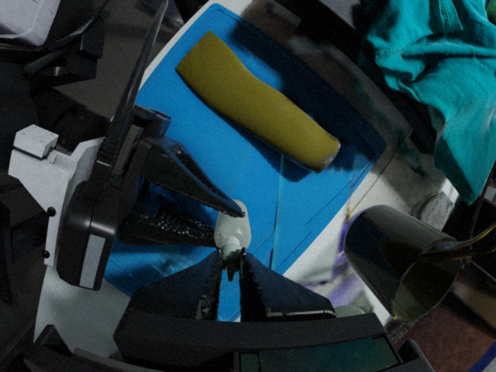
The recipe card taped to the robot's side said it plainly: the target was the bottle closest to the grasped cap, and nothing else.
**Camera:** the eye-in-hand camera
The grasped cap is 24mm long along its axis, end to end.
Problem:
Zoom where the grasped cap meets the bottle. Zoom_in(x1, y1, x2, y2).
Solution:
zoom_in(170, 230, 270, 330)
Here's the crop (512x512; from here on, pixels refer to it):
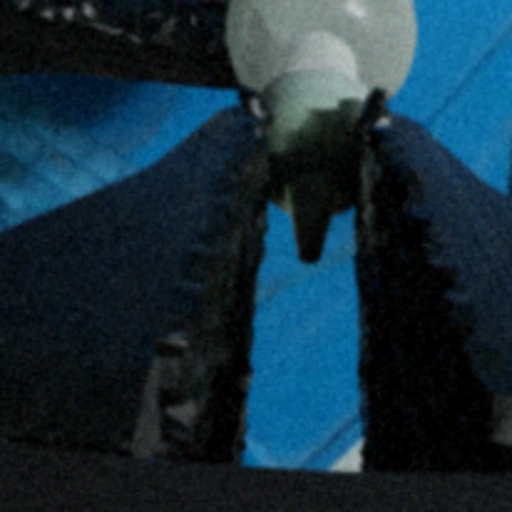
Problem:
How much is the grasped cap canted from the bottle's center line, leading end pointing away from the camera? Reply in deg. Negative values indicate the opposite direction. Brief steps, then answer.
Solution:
Leading end at (315,113)
20 mm back along its center line: (311,231)
If it were straight, that would be at (312,200)
The difference has a component of 33.0 px away from the camera
At about 7.64 px/mm, that's 33.0 / 7.64 = 4.3 mm
Its back end leans asin(4.3 / 20) = 12° that way, so its leading end points toward the camera
Answer: -12
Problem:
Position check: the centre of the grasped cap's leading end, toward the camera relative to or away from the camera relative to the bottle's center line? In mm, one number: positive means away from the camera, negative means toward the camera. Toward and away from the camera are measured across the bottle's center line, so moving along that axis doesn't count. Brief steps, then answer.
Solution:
Leading end at (315,113), bottle at (314,101)
Gap along the axis ≈ 3.2 mm
Pushed straight on, it lands at (316,101)
Its miss has a component of 0.2 px toward the camera
Scale that way ≈ 7.07 px/mm
Offset = 0.2 / 7.07 = 0.0 mm
Answer: 0.0
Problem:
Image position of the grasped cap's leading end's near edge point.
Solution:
(317,66)
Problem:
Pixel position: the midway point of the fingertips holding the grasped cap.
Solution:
(314,149)
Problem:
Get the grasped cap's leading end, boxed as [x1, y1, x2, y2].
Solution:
[254, 66, 376, 158]
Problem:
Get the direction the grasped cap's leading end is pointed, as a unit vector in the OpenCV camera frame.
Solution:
[-0.03, -0.41, 0.91]
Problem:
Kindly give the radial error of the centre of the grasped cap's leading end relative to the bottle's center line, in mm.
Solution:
0.2
